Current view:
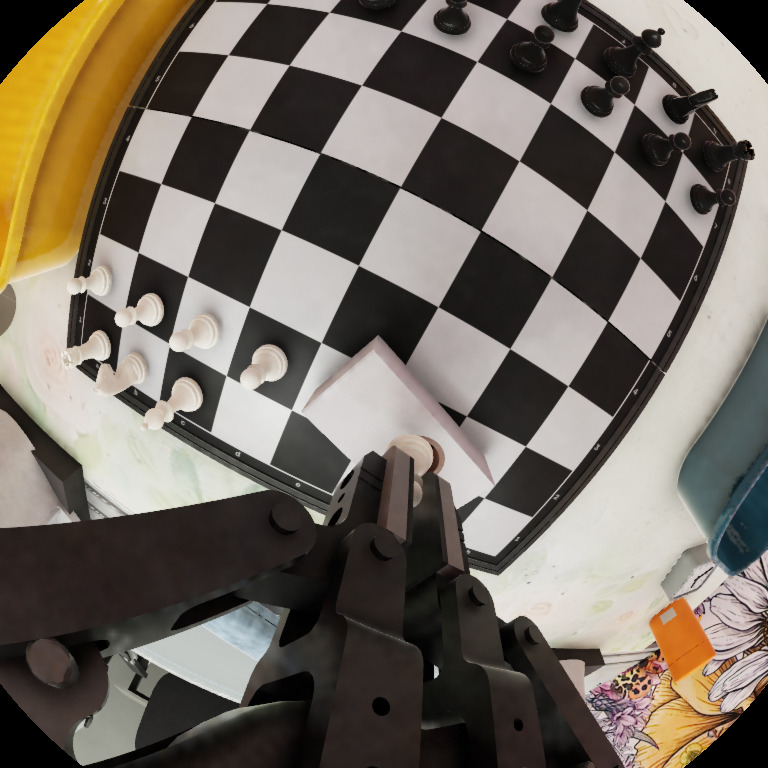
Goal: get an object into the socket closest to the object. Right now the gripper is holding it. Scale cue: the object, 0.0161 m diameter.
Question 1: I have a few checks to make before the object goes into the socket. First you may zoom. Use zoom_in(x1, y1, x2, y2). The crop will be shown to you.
zoom_in(290, 340, 470, 520)
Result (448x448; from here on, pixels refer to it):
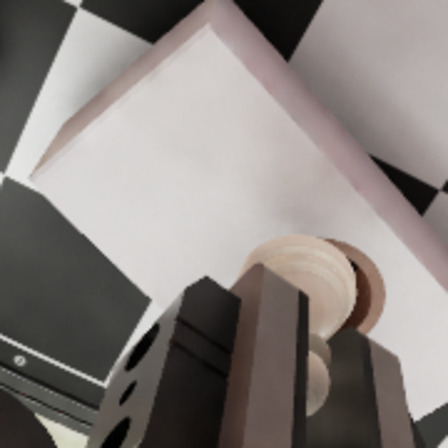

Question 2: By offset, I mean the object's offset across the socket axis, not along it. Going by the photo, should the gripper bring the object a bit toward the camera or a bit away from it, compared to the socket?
A bit away from the camera, 11.9 mm.

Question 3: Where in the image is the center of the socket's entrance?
[314, 299]

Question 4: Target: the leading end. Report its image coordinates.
[296, 283]

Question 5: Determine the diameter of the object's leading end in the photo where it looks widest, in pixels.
118 px

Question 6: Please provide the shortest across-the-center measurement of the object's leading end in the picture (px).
99 px

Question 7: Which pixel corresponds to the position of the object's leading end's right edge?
[355, 281]

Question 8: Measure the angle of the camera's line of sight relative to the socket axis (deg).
34 degrees

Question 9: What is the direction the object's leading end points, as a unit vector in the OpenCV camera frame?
[0.08, -0.35, 0.93]

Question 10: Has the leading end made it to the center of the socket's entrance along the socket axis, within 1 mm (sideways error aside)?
No

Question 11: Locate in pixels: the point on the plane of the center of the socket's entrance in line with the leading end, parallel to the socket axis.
[295, 234]
